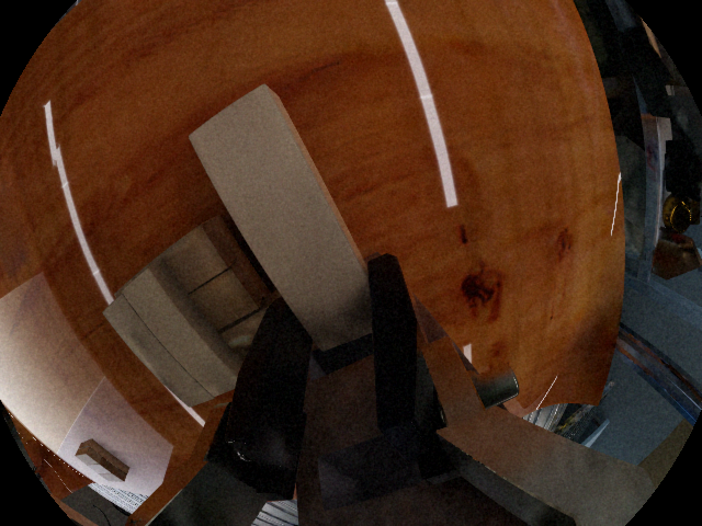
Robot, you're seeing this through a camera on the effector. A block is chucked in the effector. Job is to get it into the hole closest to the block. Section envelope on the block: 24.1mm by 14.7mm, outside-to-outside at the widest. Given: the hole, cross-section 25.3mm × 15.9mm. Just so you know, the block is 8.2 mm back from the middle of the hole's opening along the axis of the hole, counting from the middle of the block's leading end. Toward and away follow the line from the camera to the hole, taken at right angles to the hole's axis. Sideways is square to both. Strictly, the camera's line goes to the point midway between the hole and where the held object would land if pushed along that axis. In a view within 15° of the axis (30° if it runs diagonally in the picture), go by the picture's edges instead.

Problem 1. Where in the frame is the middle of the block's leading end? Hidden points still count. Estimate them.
x=354, y=326
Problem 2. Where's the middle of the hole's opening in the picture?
x=340, y=352
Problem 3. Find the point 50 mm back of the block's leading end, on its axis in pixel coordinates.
x=274, y=189
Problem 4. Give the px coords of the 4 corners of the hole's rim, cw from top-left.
x=309, y=352, x=368, y=324, x=378, y=351, x=310, y=381
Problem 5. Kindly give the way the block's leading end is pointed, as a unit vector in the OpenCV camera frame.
[0.43, 0.82, 0.38]
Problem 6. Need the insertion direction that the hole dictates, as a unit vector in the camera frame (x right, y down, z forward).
[0.42, 0.82, 0.38]
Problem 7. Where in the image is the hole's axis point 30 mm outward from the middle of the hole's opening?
x=297, y=286
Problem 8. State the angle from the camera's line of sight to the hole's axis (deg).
52°
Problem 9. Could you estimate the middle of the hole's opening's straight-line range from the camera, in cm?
9.5 cm
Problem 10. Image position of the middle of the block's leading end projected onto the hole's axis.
x=330, y=336
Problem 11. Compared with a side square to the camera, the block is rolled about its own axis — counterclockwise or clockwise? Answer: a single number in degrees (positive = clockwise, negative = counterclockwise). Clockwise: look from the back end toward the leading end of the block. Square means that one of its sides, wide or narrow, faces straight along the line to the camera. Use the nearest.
+16
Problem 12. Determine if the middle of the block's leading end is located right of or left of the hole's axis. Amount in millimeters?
right, 8.8 mm
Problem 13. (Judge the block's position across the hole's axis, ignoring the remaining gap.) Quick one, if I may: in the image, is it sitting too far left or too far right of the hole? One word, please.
right
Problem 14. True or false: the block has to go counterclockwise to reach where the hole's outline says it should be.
True.
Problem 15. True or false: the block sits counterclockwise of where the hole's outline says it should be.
False.
